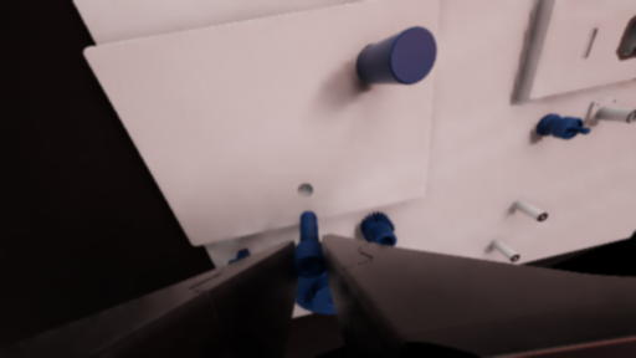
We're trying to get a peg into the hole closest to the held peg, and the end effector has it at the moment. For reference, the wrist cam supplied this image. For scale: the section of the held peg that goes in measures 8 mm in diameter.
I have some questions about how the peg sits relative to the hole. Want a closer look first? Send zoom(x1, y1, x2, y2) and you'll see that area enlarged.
zoom(220, 150, 350, 280)
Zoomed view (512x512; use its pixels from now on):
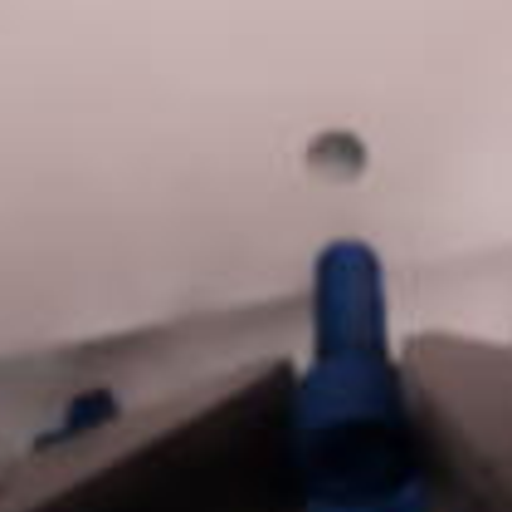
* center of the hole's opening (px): [335, 159]
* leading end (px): [347, 265]
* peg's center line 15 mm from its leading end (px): [351, 357]
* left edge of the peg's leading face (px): [315, 269]
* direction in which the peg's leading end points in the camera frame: [-0.07, -0.49, 0.87]
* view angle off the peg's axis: 40 degrees
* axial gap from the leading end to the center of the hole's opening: 24 mm
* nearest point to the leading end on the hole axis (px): [350, 252]
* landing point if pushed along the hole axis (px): [333, 170]
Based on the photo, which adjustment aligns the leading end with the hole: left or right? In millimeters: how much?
1 mm right
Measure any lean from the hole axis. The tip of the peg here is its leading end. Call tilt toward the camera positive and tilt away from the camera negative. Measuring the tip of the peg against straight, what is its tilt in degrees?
+4°
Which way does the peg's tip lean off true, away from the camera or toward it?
Toward
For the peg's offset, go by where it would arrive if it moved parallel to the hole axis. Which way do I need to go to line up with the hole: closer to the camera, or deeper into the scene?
Closer to the camera.
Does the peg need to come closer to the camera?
Yes.
